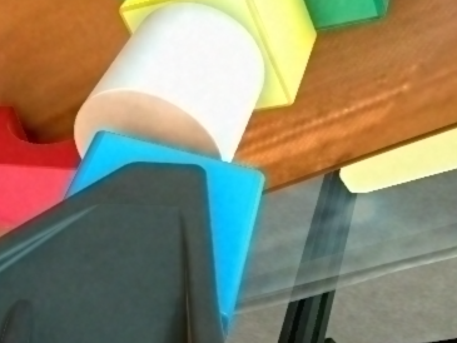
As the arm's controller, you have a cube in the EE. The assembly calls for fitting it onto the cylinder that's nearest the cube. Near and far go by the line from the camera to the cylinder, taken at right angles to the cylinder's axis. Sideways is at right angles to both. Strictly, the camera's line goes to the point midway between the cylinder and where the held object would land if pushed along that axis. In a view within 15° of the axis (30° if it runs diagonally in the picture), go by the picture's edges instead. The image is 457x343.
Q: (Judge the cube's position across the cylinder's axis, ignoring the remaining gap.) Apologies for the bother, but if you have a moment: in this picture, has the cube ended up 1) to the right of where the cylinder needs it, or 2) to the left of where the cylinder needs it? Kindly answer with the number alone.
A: 1

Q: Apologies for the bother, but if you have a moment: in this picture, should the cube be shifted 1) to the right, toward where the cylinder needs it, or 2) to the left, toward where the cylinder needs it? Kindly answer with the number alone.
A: 2

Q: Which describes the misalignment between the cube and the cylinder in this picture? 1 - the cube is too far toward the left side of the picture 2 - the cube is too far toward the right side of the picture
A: 2

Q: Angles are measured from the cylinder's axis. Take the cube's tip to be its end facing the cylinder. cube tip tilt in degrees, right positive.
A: -5

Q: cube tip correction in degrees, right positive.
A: 5

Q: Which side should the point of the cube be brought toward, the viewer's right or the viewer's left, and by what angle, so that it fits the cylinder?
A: The viewer's right, 5°

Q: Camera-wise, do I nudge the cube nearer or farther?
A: nearer
